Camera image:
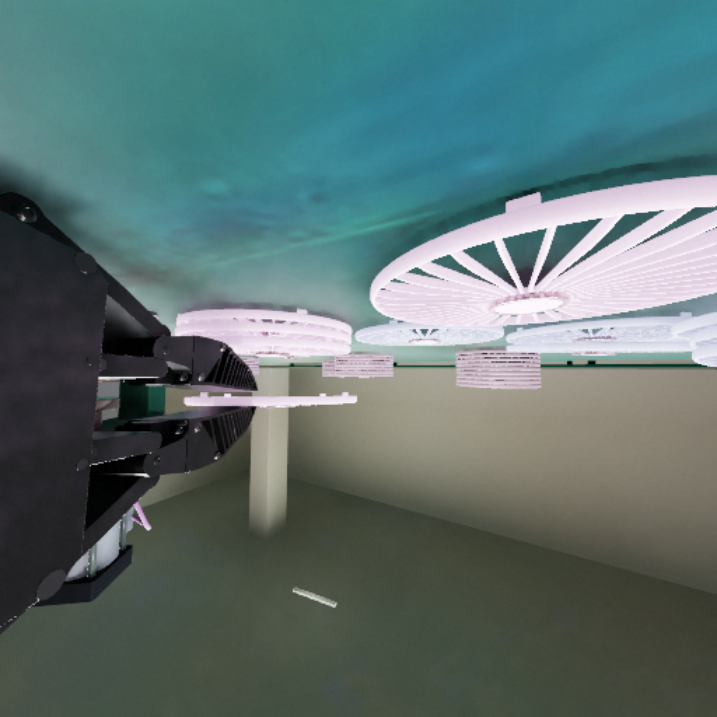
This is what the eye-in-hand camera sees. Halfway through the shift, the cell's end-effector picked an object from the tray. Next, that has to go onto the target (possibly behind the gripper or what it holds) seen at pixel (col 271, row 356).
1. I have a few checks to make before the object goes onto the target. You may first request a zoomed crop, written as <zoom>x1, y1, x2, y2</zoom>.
<zoom>140, 280, 350, 490</zoom>
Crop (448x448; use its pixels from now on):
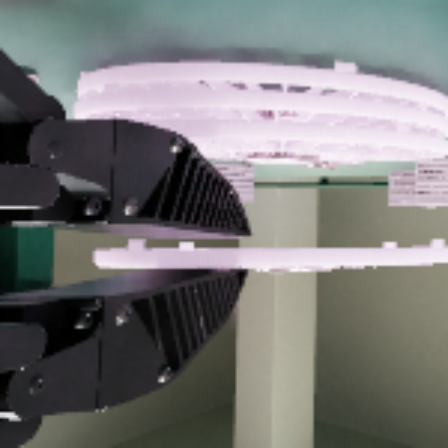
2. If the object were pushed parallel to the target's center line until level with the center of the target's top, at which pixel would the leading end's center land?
(297, 162)
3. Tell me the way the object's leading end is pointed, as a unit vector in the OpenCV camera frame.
[-0.01, -0.99, 0.14]
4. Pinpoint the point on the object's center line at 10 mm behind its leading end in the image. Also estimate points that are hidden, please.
(294, 265)
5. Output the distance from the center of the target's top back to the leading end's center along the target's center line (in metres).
0.0332 m
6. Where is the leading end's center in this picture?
(295, 241)
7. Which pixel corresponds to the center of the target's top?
(280, 162)
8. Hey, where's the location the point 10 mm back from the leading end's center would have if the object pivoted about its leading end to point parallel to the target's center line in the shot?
(295, 265)
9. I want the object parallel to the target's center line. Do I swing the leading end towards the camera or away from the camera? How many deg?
towards, 5 deg
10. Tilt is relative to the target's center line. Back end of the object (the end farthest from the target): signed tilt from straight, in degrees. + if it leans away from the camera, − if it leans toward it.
-5°
